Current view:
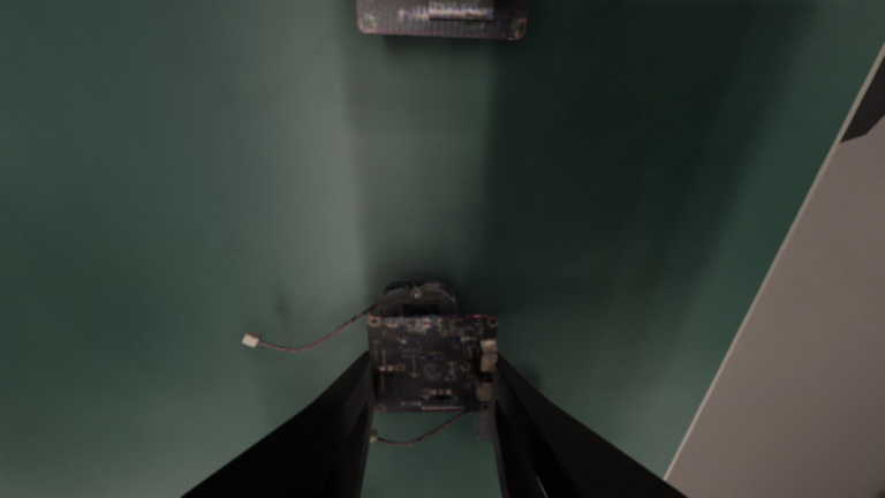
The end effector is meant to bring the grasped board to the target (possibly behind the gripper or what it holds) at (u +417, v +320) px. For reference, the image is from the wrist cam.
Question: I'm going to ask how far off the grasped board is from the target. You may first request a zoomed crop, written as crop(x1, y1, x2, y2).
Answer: crop(340, 240, 540, 440)
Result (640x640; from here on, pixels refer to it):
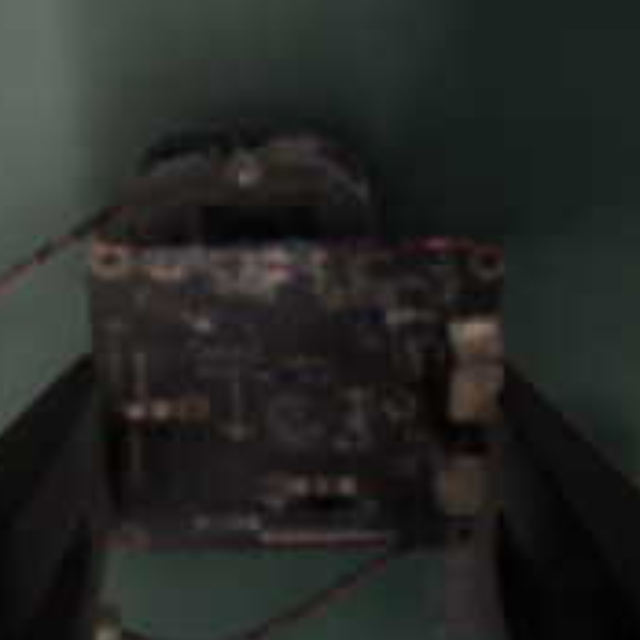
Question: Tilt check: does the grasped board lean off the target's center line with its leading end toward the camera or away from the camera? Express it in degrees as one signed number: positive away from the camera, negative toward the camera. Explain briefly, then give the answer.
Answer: Leading end at (293, 396)
10 mm back along its center line: (294, 476)
If it were straight, that would be at (293, 478)
The difference has a component of 1.6 px toward the camera
At about 8.12 px/mm, that's 1.6 / 8.12 = 0.2 mm
Its tail end leans asin(0.2 / 10) = 1° that way, so its leading end points away from the camera
Answer: 1
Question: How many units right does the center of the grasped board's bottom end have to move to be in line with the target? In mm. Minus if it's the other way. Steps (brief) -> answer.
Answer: Leading end at (293, 396), target at (247, 257)
Gap along the axis ≈ 11.2 mm
Pushed straight on, it lands at (294, 319)
Its miss has a component of 48.5 px right
Scale that way ≈ 9.33 px/mm
Offset = 48.5 / 9.33 = 5.2 mm
Answer: -5.2
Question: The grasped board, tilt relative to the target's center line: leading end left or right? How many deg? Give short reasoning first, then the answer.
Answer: Leading end at (293, 396)
10 mm back along its center line: (294, 476)
If it were straight, that would be at (293, 478)
The difference has a component of 0.9 px right
At about 11.11 px/mm, that's 0.9 / 11.11 = 0.1 mm
Its tail end leans asin(0.1 / 10) = 1° that way, so its leading end points left
Answer: left, 1°
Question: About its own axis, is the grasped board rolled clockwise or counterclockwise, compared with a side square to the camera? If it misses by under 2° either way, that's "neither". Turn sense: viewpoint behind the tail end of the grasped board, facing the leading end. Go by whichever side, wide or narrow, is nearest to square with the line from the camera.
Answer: neither
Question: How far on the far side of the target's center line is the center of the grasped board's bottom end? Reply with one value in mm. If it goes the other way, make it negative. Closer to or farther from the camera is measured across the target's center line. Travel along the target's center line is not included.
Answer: 8.1
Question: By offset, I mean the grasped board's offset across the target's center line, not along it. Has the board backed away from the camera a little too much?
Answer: Yes
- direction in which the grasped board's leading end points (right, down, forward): [-0.04, -0.39, 0.92]
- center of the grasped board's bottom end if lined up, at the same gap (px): (242, 329)
